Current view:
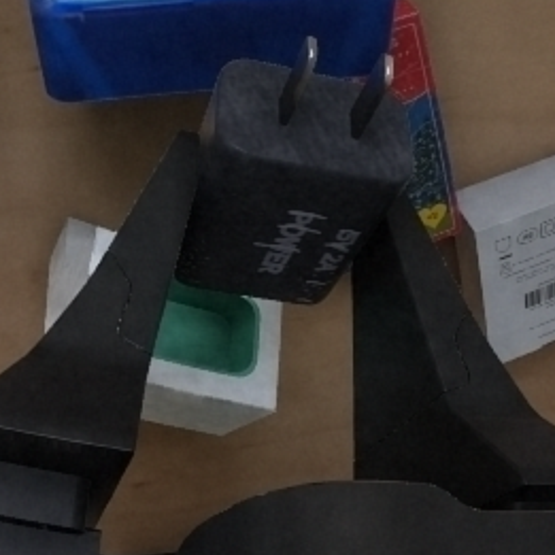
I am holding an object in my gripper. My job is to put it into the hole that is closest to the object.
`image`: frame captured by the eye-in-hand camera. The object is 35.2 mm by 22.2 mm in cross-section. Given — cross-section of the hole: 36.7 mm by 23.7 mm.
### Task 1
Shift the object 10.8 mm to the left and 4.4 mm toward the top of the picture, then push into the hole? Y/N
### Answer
No. That move goes the wrong way. Tilt the object's rear end 11° to the right and 6° toward the bottom of the picture, pivoting on its leading end. Shift the object 10.8 mm to the right and 4.4 mm toward the top of the picture. Then slide it straight in.
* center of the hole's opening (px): [194, 323]
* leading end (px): [249, 254]
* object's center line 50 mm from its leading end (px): [327, 100]
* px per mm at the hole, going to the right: 3.4
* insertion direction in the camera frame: [-0.45, 0.52, 0.72]
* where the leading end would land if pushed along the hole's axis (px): [157, 331]
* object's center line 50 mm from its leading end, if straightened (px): [382, 138]
